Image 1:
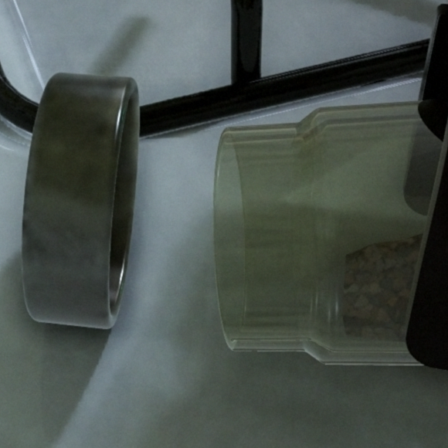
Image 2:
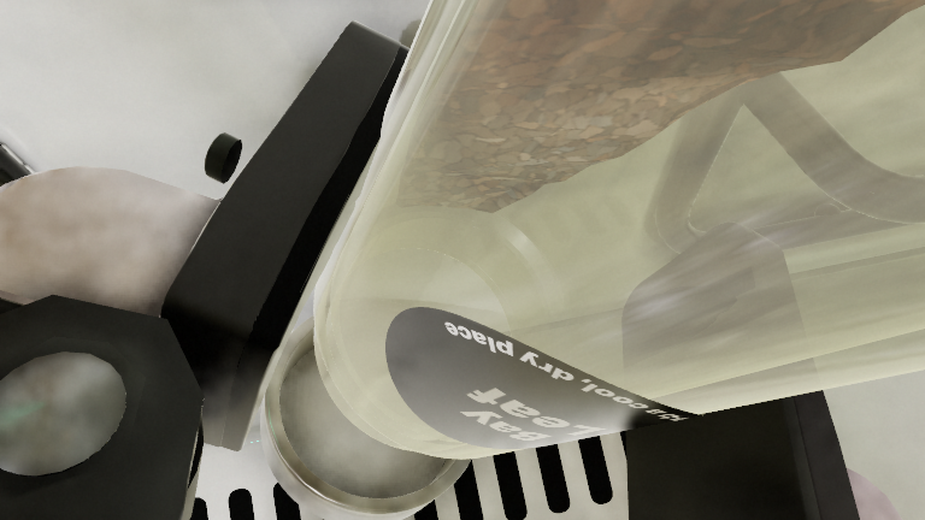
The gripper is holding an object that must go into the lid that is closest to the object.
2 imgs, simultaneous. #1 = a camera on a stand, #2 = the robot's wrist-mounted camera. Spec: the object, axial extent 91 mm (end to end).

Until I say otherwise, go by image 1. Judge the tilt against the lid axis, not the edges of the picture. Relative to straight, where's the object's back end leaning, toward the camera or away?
It's leaning toward the camera.
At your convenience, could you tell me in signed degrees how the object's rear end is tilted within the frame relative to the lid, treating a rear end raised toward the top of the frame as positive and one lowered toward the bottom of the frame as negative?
+7°
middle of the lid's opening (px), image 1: (124, 204)
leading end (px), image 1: (230, 239)
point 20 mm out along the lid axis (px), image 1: (241, 214)
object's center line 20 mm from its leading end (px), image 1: (352, 235)
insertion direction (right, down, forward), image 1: [-0.98, -0.09, 0.17]
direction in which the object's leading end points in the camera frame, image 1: [-0.95, 0.03, 0.32]
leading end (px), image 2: (424, 338)
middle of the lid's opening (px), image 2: (382, 393)
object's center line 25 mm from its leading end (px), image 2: (481, 289)
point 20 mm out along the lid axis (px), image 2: (410, 349)
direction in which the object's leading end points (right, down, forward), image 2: [-0.38, 0.39, 0.84]
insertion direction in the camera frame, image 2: [-0.35, 0.56, 0.75]
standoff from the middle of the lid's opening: 18.5 mm
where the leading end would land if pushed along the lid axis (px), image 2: (397, 379)
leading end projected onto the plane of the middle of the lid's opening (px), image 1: (122, 229)
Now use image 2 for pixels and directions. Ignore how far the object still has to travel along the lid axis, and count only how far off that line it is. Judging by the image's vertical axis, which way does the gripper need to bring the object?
Down
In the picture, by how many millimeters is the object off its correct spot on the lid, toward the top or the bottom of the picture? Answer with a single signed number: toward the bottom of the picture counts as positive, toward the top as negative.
-3.3 mm
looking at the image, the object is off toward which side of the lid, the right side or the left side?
the right side
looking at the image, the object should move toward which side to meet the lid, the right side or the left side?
the left side
